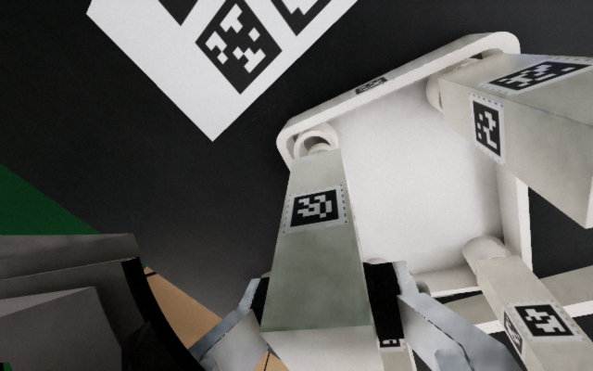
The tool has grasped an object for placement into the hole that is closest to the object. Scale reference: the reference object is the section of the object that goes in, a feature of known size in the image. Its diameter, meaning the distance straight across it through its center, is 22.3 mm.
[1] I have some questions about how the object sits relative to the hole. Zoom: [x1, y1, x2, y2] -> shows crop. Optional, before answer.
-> [240, 90, 380, 230]
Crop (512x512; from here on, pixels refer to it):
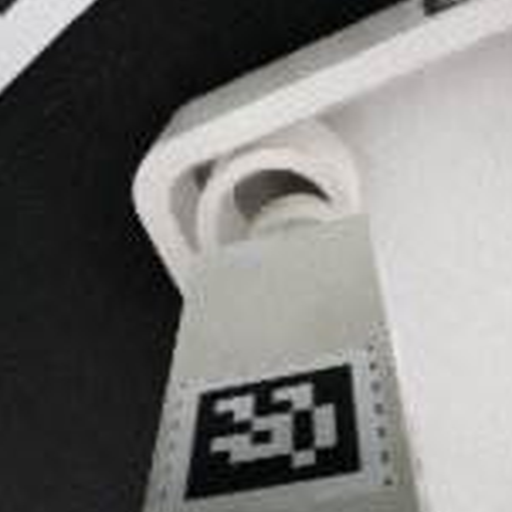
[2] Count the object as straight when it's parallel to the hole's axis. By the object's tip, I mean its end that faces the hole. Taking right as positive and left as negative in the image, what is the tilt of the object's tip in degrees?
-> -4.8°
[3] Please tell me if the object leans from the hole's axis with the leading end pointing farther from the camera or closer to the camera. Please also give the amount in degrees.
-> 2.8 deg closer
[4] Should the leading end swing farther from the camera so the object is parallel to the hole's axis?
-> yes
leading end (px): (298, 239)
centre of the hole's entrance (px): (275, 226)
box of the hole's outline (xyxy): [216, 168, 335, 281]
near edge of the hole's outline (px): (286, 169)
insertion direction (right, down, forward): [0.16, -0.51, 0.85]
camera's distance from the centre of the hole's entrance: 17.4 cm
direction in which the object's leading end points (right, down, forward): [0.08, -0.56, 0.82]
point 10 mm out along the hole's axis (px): (270, 247)
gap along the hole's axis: 1 mm
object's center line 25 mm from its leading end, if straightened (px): (289, 296)
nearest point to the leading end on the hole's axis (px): (274, 229)
